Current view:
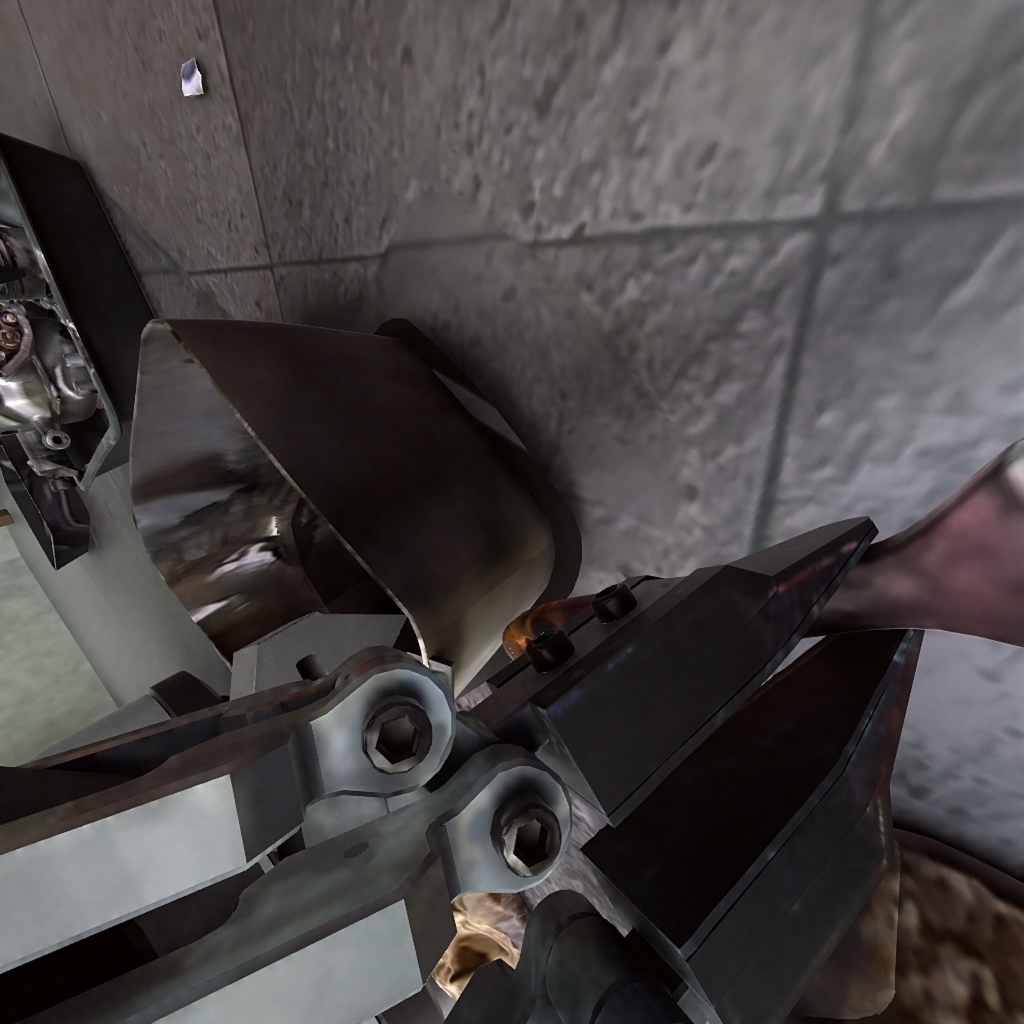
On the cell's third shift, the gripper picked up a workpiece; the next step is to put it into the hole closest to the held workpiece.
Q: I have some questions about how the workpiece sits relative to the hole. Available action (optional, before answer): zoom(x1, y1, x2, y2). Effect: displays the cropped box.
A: zoom(240, 460, 660, 880)
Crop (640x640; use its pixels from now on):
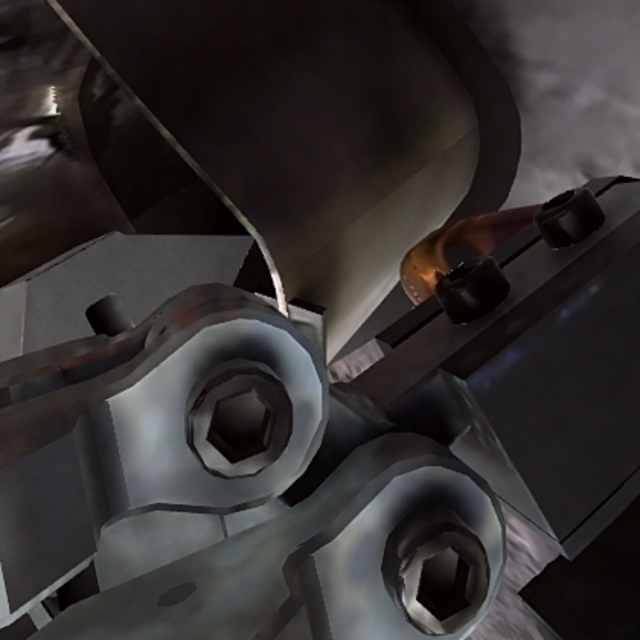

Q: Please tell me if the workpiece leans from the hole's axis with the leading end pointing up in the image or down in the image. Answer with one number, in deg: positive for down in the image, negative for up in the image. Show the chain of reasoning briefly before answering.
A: Leading end at [415, 281]
10 mm back along its center line: [444, 276]
If it were straight, that would be at [449, 275]
The difference has a component of 0.0 px down in the image
At about 5.59 px/mm, that's 0.0 / 5.59 = 0.0 mm
Its rear end leans asin(0.0 / 10) = 0° that way
Answer: 0

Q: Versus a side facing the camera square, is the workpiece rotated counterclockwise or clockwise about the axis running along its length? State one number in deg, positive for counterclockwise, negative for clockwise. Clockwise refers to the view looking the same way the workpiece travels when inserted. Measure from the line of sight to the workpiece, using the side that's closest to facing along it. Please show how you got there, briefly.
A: Across its leading end, its midline runs from [404, 263] to [425, 298]
Square to the camera, that would run from [412, 260] to [418, 301]
So it's rolled about 26° counterclockwise
Answer: 26

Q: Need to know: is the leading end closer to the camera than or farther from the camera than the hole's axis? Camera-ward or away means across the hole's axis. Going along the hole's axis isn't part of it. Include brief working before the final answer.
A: Leading end at [415, 281], hole at [114, 328]
Gap along the axis ≈ 172.7 mm
Pushed straight in, it lands at [106, 330]
Its miss has a component of 8.9 px closer to the camera
Scale that way ≈ 2.86 px/mm
Offset = 8.9 / 2.86 = 3.1 mm
Answer: closer
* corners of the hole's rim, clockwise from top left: [82, 310], [115, 290], [146, 345], [114, 368]
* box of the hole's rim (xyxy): [82, 290, 146, 368]
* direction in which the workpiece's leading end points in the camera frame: [-0.54, 0.30, 0.78]
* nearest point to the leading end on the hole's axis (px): [426, 278]
